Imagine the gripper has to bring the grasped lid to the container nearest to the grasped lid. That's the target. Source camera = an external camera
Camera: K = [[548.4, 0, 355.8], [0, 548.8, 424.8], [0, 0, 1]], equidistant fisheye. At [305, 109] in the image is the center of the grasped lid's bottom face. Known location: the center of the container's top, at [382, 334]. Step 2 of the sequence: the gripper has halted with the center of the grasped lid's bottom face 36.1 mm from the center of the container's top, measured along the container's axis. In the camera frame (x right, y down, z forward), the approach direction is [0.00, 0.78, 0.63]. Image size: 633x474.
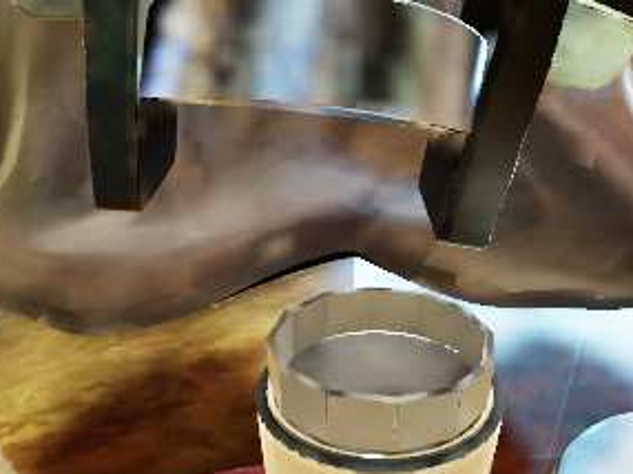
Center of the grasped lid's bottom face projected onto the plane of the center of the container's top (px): [313, 342]
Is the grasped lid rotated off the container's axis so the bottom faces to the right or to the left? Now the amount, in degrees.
8.2° left
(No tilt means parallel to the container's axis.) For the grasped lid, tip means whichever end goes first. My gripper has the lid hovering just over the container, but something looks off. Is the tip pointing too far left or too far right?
Too far left.
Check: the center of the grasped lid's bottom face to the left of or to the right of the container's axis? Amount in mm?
11.1 mm left
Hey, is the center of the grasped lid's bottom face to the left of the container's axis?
Yes
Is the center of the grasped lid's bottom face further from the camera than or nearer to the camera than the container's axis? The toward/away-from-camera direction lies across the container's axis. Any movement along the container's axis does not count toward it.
Nearer
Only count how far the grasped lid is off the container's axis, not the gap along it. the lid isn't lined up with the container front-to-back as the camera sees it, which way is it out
forward, toward the camera
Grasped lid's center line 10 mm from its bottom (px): [316, 38]
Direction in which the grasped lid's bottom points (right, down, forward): [-0.14, 0.85, 0.51]
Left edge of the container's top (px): [266, 335]
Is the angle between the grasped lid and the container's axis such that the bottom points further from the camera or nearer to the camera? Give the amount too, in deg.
7.8° nearer
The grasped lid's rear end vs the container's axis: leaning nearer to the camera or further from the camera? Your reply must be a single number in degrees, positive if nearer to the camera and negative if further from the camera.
-7.8
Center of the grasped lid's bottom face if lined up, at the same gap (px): [389, 107]
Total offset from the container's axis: 11.4 mm
